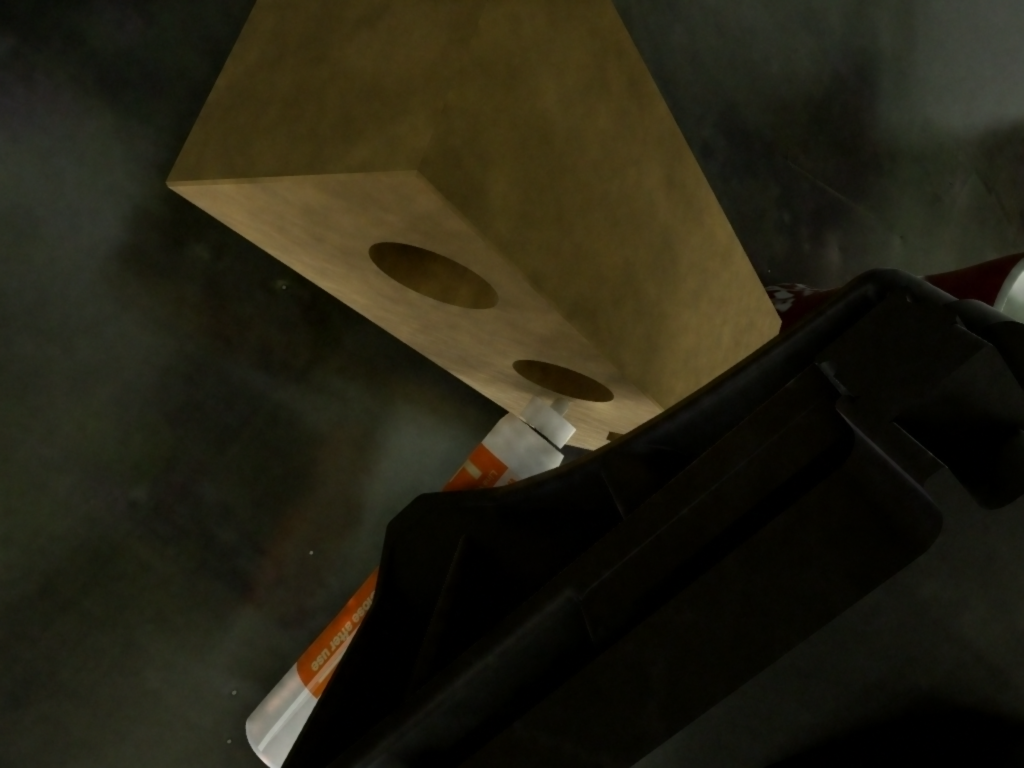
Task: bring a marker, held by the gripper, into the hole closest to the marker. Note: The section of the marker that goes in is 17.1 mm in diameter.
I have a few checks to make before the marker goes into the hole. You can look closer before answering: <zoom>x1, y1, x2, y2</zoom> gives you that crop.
<zoom>420, 310, 660, 550</zoom>
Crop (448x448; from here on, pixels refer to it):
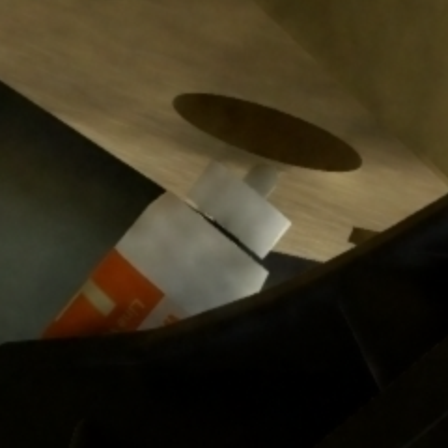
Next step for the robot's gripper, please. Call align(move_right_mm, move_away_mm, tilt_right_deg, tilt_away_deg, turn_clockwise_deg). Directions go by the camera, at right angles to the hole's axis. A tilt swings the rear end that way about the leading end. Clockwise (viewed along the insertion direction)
align(-2.0, -10.5, 21, -9, 0)
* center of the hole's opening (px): (266, 134)
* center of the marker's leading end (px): (273, 165)
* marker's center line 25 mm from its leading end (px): (142, 323)
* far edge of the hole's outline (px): (259, 155)
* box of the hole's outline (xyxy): [172, 92, 362, 171]
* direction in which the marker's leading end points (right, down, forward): [0.64, -0.77, 0.03]
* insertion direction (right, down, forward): [0.33, -0.92, 0.22]
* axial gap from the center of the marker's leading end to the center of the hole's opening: 1 mm
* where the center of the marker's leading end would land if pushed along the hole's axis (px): (275, 159)
